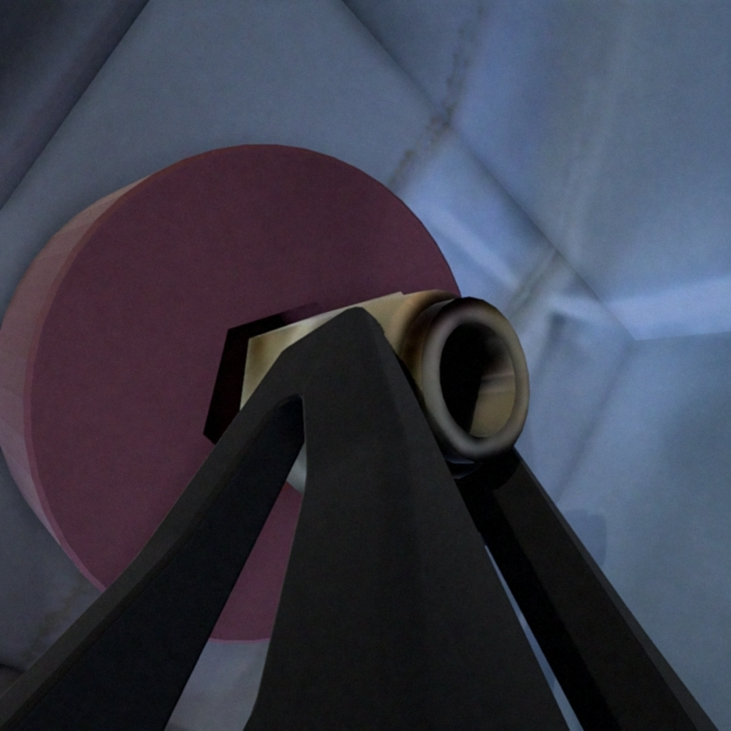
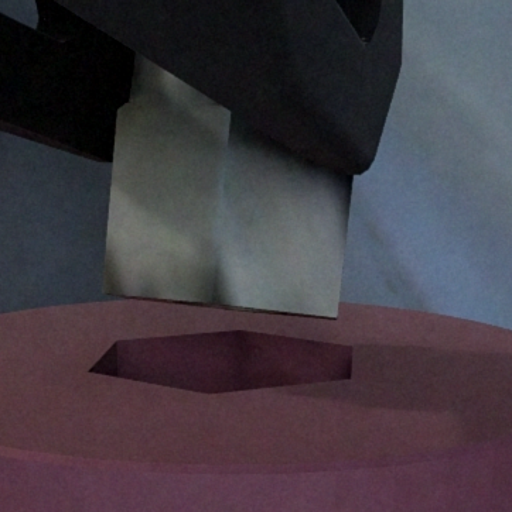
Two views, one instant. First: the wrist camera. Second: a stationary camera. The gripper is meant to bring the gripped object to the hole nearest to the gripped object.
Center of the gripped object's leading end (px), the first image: [311, 401]
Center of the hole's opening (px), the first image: [294, 397]
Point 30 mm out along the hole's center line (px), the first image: [400, 420]
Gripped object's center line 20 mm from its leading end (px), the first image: [395, 390]
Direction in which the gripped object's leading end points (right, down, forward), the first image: [-0.66, 0.12, 0.74]
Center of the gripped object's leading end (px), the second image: [224, 307]
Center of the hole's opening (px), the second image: [226, 358]
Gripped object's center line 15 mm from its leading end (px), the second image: [238, 173]
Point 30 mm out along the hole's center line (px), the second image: [227, 86]
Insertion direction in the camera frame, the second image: [-0.01, 0.93, 0.36]
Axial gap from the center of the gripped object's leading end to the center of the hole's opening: 0.0060 m
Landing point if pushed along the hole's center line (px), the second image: [224, 358]
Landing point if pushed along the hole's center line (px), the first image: [293, 397]
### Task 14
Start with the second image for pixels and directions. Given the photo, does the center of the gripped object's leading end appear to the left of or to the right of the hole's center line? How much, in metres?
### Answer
0.0002 m left
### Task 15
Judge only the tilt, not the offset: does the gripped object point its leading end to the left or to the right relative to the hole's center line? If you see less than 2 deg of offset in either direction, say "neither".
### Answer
Left
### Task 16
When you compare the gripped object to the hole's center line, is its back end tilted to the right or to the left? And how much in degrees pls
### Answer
6 deg right
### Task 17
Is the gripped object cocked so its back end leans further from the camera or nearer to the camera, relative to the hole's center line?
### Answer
Further
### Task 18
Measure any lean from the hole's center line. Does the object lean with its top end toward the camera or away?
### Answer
away
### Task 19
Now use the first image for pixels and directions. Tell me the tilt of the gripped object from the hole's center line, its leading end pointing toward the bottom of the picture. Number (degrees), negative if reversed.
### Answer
12
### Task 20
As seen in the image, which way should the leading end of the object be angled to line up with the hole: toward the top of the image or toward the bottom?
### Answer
top
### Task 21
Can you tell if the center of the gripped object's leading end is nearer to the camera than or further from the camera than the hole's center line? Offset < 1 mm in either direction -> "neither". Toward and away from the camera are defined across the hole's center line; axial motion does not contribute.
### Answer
neither
